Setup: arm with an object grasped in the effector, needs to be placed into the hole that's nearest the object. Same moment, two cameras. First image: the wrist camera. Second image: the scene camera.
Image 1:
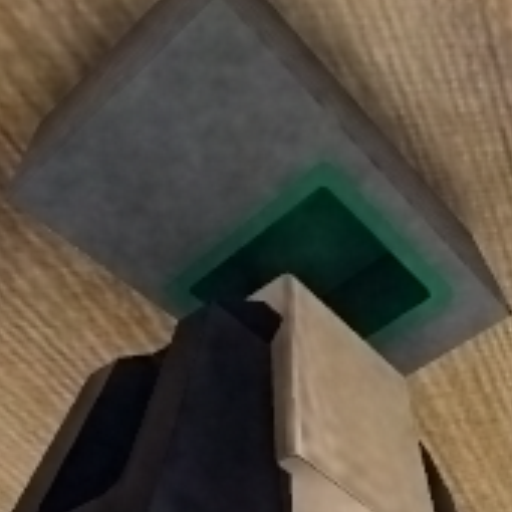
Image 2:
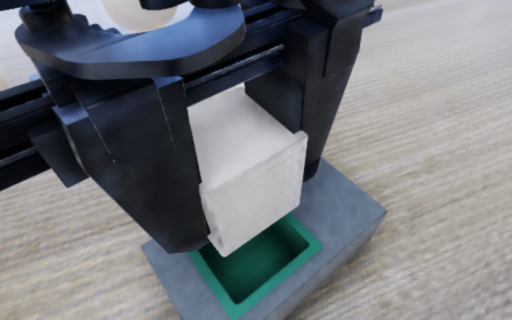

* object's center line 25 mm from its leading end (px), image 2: [229, 144]
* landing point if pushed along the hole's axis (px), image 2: [239, 221]
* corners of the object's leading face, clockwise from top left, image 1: [146, 363], [288, 269], [408, 379], [270, 451]
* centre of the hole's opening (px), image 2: [247, 239]
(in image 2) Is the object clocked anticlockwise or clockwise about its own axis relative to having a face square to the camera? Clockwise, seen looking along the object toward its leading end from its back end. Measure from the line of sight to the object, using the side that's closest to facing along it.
anticlockwise
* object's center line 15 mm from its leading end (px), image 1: [279, 451]
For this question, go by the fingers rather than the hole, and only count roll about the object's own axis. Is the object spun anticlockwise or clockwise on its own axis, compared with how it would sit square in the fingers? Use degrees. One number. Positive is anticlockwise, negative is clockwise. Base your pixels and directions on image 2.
-0.7
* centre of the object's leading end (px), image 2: [236, 199]
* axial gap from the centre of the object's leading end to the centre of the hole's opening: 14.8 mm
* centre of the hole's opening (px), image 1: [311, 292]
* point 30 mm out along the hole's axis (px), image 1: [336, 434]
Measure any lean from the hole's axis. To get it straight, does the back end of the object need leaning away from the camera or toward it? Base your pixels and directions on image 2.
Toward the camera
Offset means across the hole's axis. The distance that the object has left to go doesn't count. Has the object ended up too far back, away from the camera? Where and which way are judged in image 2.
Yes
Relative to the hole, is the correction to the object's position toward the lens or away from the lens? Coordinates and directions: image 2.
Toward the lens
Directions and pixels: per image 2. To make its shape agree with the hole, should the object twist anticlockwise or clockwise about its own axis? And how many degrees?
anticlockwise, 0.5 degrees
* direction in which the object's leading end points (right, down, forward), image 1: [0.01, -0.61, 0.79]
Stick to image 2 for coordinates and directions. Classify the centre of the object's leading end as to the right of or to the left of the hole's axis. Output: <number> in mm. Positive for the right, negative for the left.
-2.1
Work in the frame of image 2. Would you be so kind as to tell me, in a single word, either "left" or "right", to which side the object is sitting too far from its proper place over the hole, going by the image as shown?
left
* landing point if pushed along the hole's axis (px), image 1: [272, 309]
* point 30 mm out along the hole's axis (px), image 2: [242, 191]
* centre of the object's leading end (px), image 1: [278, 371]
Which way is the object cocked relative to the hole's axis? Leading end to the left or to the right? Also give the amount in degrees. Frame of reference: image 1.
right, 3.6 degrees
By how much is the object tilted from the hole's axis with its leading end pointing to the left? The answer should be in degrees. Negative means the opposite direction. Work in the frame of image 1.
-3.6
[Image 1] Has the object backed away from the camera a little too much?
Yes
